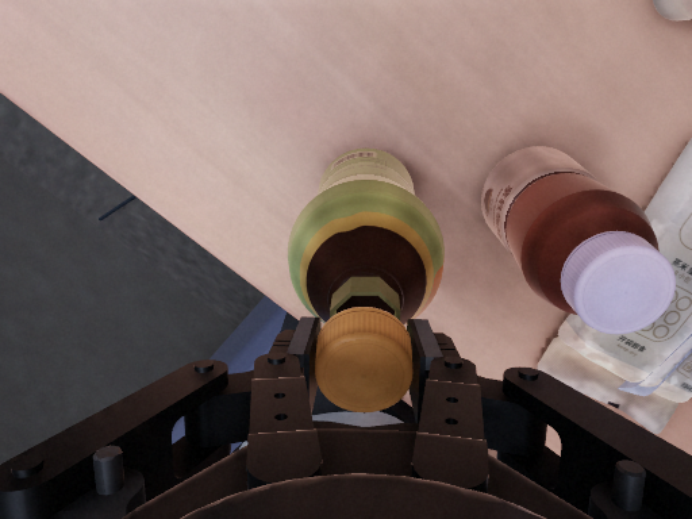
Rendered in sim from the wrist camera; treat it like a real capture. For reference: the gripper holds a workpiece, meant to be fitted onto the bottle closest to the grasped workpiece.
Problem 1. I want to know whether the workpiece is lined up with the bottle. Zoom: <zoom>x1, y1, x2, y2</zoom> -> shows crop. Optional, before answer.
<zoom>280, 270, 420, 410</zoom>
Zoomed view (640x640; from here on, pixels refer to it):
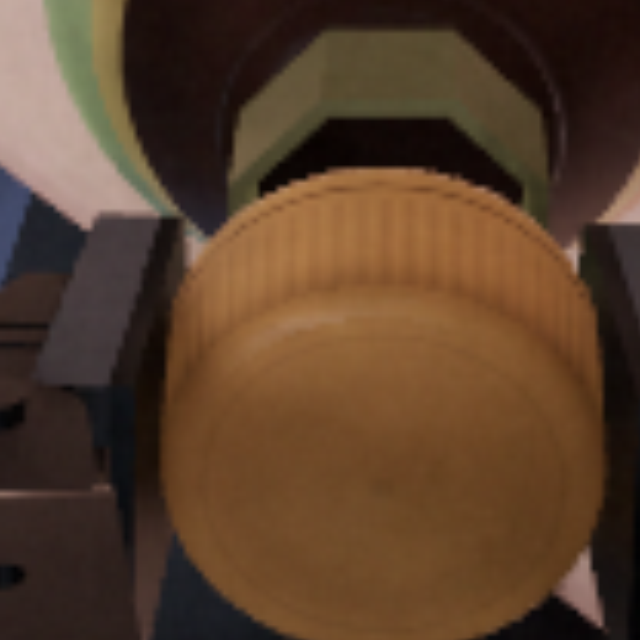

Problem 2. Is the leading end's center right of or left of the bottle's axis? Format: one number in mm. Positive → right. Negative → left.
-0.4

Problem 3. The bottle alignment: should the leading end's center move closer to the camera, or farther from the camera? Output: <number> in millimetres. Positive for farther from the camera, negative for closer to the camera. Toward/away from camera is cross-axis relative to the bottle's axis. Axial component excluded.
-3.1

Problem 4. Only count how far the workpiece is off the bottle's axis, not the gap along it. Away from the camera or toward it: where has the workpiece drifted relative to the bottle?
Away from it

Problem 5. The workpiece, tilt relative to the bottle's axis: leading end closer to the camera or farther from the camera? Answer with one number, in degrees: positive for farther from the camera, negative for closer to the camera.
-3.2

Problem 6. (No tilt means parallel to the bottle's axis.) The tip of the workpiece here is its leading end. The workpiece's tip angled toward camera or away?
toward

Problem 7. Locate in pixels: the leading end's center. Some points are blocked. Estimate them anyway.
[382, 347]

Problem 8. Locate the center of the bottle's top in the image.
[389, 246]

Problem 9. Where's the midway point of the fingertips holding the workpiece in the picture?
[380, 370]

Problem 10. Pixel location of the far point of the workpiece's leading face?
[380, 522]

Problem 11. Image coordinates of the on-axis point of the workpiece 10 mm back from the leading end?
[382, 431]

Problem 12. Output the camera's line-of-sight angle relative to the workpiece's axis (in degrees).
34.7

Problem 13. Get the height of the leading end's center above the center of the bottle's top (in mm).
9.6

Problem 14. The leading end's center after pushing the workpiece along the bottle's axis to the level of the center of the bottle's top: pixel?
[384, 281]
